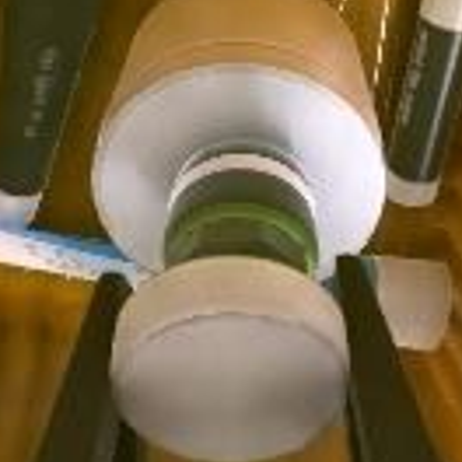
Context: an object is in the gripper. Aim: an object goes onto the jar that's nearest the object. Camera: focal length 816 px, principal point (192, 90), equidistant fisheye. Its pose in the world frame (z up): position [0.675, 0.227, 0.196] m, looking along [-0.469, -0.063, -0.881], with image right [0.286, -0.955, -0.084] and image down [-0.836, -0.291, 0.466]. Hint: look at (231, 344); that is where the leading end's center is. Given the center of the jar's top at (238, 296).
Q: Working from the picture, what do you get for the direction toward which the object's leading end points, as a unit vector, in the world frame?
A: [-0.05, 0.03, -1.00]
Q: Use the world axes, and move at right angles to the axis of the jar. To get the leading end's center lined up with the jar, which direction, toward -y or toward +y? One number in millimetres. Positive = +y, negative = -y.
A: -5.2
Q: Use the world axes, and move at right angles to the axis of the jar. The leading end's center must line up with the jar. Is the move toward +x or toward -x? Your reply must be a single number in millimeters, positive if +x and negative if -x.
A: -15.7
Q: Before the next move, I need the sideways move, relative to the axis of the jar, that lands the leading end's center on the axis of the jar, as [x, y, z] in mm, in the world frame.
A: [-15.7, -5.2, 0.0]
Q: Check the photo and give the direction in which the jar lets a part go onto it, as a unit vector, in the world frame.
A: [0.00, 0.00, -1.00]
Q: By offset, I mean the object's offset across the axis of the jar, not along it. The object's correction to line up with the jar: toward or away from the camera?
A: Away
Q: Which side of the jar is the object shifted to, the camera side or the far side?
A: The camera side, 16.5 mm.
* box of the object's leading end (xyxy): [115, 251, 346, 420]
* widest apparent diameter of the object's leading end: 231 px
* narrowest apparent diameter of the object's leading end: 168 px
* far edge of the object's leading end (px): (226, 420)
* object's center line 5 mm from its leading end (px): (230, 369)
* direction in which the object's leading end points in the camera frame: [0.04, -0.43, 0.90]
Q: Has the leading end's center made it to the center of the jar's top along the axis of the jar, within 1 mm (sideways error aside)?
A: no
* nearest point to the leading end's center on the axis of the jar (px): (230, 419)
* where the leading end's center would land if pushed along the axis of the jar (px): (239, 222)
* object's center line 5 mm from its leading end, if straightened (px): (229, 370)
